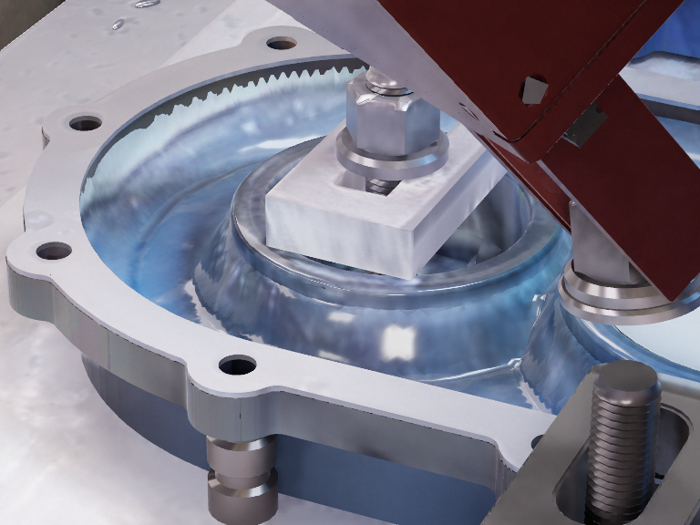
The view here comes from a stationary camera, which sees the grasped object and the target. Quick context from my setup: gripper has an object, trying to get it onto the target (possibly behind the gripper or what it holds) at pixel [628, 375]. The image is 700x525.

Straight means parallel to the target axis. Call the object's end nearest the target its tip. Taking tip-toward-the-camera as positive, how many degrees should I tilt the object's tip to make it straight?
-4 degrees
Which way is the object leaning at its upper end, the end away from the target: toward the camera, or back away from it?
Back away from it
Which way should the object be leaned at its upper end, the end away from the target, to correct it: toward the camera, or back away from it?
Toward the camera
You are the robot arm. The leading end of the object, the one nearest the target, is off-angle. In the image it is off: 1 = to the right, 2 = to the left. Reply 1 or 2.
1
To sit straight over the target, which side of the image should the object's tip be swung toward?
Left
